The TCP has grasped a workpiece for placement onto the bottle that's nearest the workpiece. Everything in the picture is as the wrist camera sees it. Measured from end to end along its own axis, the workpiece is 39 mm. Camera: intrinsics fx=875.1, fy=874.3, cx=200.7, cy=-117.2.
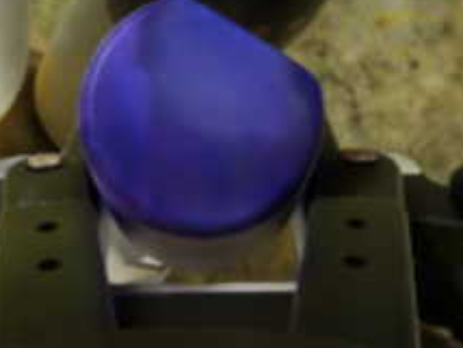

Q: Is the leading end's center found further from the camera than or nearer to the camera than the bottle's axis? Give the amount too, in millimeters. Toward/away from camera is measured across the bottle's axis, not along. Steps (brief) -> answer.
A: Leading end at (201, 161), bottle at (149, 209)
Gap along the axis ≈ 34.3 mm
Pushed straight on, it lands at (149, 191)
Its miss has a component of 7.4 px further from the camera
Scale that way ≈ 4.77 px/mm
Offset = 7.4 / 4.77 = 1.6 mm
Final answer: further, 1.6 mm
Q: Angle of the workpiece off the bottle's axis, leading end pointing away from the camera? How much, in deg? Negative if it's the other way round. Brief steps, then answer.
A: Leading end at (201, 161)
30 mm back along its center line: (201, 119)
If it were straight, that would be at (267, 124)
The difference has a component of 51.7 px nearer to the camera
At about 6.38 px/mm, that's 51.7 / 6.38 = 8.1 mm
Its tail end leans asin(8.1 / 30) = 16° that way, so its leading end points further from the camera
Final answer: 16
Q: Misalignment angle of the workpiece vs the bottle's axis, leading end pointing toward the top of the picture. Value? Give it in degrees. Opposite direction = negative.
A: -9
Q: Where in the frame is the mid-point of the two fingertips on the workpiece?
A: (203, 143)
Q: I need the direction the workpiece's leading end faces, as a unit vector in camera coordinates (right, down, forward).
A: [0.00, 0.48, 0.88]
